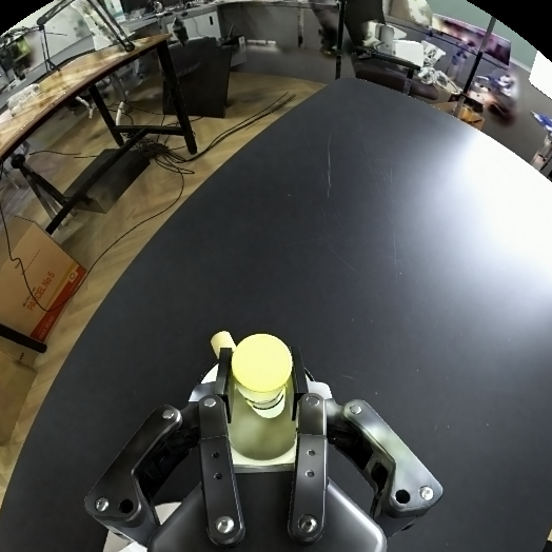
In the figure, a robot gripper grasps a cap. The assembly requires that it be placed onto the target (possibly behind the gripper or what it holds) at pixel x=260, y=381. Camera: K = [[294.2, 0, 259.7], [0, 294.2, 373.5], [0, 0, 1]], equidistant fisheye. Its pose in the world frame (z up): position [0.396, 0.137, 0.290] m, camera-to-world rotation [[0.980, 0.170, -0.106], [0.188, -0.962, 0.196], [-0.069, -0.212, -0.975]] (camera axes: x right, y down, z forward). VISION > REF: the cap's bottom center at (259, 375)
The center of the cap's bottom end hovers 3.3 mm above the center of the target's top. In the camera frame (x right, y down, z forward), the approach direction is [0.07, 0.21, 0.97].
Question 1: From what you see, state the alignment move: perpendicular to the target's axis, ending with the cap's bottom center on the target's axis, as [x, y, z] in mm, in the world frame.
[0.8, -2.5, 0.0]

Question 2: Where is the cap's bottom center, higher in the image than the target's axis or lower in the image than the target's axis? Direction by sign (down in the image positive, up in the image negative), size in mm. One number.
-2.6

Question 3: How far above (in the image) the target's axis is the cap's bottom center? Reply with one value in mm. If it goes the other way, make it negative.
2.6

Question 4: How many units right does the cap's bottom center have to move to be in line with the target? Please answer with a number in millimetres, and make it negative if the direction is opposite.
0.4

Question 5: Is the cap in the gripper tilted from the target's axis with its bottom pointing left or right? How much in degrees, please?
6.0° left

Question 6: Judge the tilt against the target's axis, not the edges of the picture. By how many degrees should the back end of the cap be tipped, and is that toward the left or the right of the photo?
6.0°, toward the left.

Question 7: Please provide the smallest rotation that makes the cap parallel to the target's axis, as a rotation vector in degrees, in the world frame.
[2, -6, 0]
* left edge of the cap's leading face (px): (234, 375)
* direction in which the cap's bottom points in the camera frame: [-0.04, 0.23, 0.97]
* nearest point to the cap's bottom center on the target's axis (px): (260, 380)
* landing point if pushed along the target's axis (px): (260, 376)
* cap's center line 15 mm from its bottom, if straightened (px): (257, 369)
